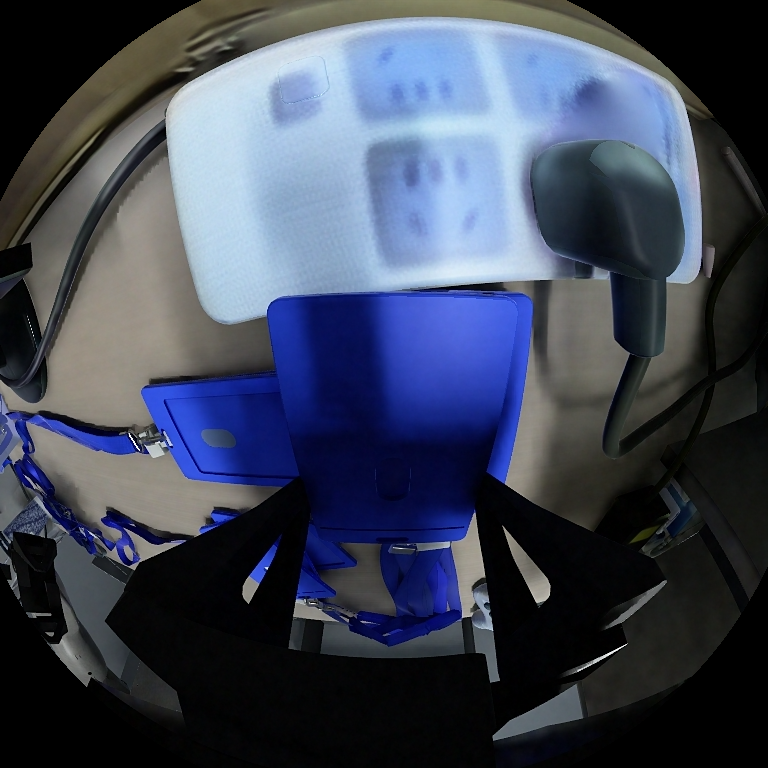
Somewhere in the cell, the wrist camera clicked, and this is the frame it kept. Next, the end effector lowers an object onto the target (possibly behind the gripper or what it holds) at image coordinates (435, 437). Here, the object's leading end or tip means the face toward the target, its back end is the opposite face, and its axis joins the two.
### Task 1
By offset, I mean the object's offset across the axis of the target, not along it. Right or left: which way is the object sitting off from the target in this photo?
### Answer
left
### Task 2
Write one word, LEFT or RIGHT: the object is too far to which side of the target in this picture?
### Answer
LEFT
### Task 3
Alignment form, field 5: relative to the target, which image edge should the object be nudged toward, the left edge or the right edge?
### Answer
Right edge
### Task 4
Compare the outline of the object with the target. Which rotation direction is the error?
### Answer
Clockwise
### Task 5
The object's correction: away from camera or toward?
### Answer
Away from the camera.
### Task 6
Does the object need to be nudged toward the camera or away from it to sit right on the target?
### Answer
Away from it
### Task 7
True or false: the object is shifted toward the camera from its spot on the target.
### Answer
True
